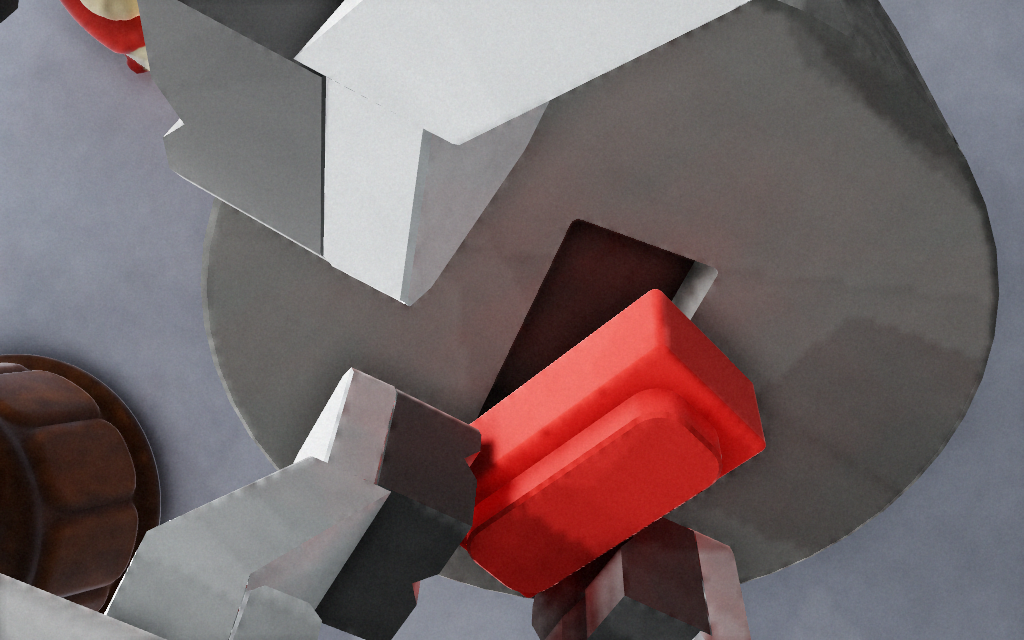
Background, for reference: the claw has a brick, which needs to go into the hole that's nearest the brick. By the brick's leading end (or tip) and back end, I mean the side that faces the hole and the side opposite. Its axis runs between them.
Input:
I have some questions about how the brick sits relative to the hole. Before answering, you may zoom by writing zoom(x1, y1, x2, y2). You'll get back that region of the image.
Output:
zoom(380, 80, 940, 640)
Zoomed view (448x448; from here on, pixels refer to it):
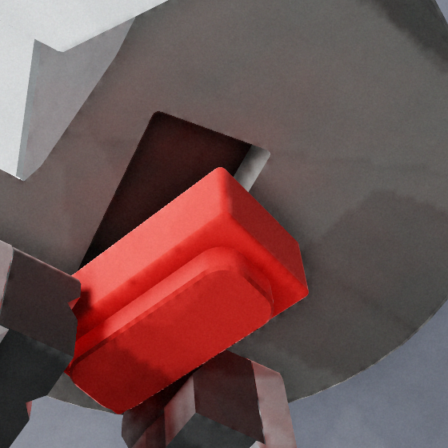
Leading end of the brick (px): (167, 272)
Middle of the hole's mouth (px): (166, 219)
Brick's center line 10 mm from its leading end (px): (167, 321)
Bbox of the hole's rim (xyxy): [73, 109, 272, 312]
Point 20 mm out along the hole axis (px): (163, 320)
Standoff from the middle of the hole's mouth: 10 mm
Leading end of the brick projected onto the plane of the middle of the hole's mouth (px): (168, 222)
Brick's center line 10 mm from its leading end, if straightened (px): (165, 326)

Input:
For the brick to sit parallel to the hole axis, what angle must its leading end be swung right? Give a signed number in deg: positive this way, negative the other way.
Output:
1

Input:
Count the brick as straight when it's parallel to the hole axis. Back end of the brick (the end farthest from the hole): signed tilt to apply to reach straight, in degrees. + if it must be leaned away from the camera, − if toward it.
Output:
5°

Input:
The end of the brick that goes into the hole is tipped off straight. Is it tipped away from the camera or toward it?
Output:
away

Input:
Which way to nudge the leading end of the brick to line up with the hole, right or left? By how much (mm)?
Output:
0 mm

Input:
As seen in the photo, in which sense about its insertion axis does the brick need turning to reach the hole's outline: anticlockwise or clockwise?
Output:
anticlockwise

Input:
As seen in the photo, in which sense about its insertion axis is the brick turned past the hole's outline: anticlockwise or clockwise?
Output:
clockwise

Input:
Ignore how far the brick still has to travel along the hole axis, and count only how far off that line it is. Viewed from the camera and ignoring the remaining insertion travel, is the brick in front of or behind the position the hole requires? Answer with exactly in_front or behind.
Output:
behind

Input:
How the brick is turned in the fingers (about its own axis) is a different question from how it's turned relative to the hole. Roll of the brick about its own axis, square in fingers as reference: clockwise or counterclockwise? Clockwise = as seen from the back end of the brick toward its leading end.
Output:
Clockwise
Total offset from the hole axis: 1 mm
